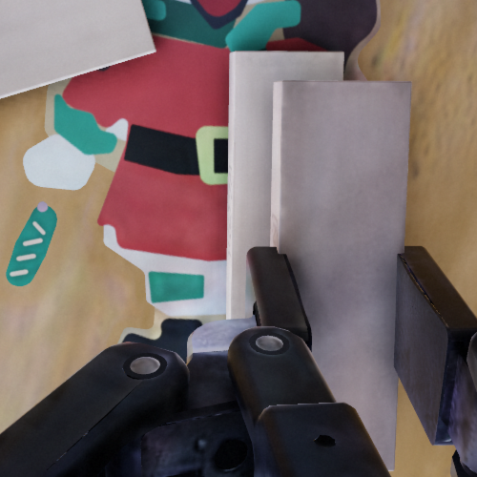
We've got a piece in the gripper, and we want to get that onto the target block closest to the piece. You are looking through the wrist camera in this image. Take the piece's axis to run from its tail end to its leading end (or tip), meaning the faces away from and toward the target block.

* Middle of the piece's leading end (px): x=327, y=267
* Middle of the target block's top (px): x=285, y=221
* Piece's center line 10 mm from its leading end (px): x=336, y=278
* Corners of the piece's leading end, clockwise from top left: x=273, y=81, x=392, y=81, x=377, y=441, x=266, y=441
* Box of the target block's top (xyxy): [228, 49, 346, 382]
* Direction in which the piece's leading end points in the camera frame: [-0.01, -0.15, 0.99]
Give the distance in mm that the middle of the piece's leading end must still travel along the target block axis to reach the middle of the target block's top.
Hard to tell when looking along the axis: probably 10 to 30 mm. A look from the side would settle it.
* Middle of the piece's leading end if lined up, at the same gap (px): x=297, y=236
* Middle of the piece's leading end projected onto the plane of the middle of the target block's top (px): x=313, y=250
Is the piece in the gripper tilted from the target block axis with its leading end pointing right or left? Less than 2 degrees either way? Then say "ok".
ok
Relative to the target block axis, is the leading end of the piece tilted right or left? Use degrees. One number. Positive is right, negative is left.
+0.8
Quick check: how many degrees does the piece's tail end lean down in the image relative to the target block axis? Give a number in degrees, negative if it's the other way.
-1.1
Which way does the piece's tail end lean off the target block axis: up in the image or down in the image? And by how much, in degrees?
Up, 1.1 degrees
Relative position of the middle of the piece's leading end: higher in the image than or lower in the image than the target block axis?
Lower
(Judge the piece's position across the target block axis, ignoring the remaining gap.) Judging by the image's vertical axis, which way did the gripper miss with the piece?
Down
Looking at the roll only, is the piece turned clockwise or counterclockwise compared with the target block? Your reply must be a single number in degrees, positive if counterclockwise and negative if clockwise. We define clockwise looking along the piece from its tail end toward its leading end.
+0.1
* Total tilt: 1.4 degrees
